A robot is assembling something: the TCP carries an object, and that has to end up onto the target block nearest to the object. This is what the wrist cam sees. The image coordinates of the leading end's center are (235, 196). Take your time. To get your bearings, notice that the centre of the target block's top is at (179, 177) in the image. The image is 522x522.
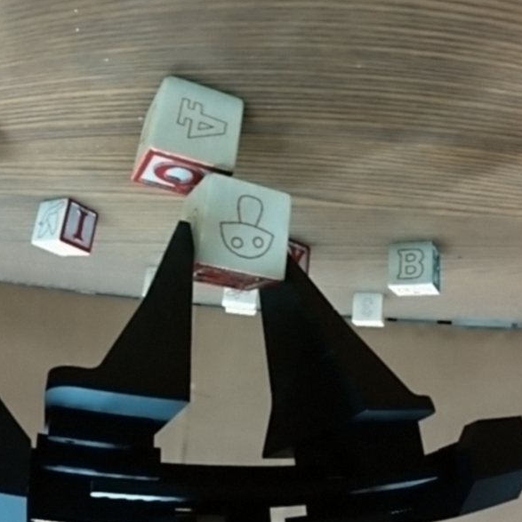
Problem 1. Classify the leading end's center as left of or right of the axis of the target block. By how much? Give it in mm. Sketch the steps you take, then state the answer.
Leading end at (235, 196), target block at (179, 177)
Gap along the axis ≈ 3.1 mm
Pushed straight on, it lands at (236, 188)
Its miss has a component of 58.5 px right
Scale that way ≈ 2.85 px/mm
Offset = 58.5 / 2.85 = 20.5 mm
Answer: Right, 20.5 mm
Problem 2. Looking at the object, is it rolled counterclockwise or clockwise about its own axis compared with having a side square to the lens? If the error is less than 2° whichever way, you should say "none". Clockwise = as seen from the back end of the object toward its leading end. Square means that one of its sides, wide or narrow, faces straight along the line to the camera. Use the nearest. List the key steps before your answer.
Across its leading end, its midline runs from (195, 185) to (273, 206)
Square to the camera, that would run from (193, 191) to (277, 201)
So it's rolled about 20° clockwise
Answer: Clockwise
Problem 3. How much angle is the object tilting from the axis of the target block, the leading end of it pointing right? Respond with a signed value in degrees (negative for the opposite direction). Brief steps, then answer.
Leading end at (235, 196)
20 mm back along its center line: (228, 251)
If it were straight, that would be at (228, 250)
The difference has a component of 0.1 px right
At about 2.95 px/mm, that's 0.1 / 2.95 = 0.0 mm
Its back end leans asin(0.0 / 20) = 0° that way
Answer: 0
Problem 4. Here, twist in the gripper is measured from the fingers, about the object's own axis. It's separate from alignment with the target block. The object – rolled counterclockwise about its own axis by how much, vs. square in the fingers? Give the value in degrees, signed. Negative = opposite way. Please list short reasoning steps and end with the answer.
Across its leading end, its midline runs from (195, 185) to (273, 206)
Square in the fingers, that would run from (195, 185) to (273, 206)
So it's rolled about 0°
Answer: 0
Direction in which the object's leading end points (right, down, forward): [0.11, -0.96, 0.26]
